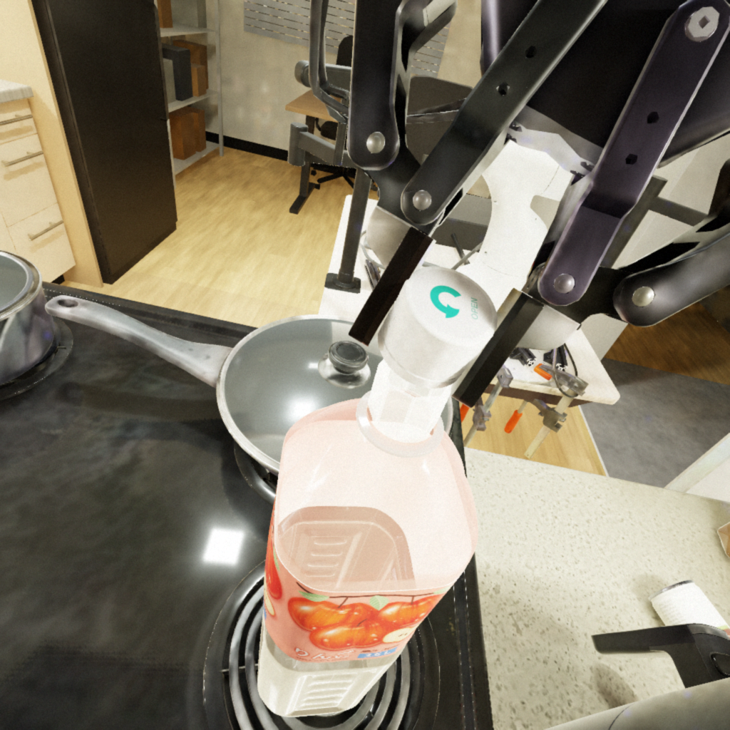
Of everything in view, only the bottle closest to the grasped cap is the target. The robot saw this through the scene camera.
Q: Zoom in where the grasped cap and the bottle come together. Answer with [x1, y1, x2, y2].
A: [330, 240, 510, 420]
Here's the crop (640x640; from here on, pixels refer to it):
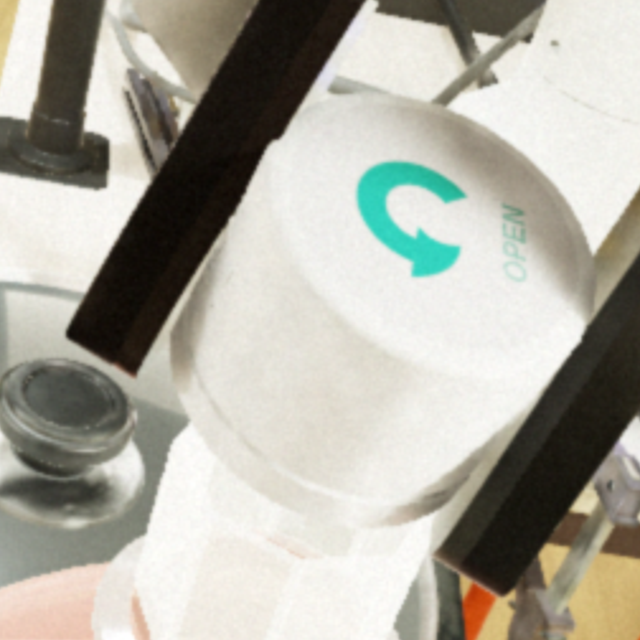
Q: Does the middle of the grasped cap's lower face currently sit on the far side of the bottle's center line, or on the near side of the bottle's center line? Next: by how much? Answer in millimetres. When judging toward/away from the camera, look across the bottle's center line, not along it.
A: far side, 5.4 mm
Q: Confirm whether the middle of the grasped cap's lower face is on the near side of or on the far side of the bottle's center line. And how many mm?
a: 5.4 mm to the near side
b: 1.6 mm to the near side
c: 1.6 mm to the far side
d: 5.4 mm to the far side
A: d
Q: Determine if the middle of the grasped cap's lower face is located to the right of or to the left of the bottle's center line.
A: left
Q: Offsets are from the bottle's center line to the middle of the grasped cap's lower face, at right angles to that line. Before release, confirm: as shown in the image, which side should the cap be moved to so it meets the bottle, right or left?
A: Right
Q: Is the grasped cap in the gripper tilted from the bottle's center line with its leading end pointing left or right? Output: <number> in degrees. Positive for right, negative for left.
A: -10
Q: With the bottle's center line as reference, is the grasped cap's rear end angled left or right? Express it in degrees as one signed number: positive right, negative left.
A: 10
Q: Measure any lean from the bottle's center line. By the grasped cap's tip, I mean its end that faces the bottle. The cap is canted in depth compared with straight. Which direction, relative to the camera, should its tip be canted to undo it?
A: Toward the camera
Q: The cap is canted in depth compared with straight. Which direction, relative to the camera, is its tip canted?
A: Away from the camera
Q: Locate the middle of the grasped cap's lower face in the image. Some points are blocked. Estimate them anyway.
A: (326, 382)
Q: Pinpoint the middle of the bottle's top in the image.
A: (308, 472)
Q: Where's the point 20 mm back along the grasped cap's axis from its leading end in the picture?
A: (420, 244)
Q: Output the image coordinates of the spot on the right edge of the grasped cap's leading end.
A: (477, 457)
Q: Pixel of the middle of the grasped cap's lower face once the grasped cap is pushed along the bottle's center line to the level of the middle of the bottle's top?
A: (308, 434)
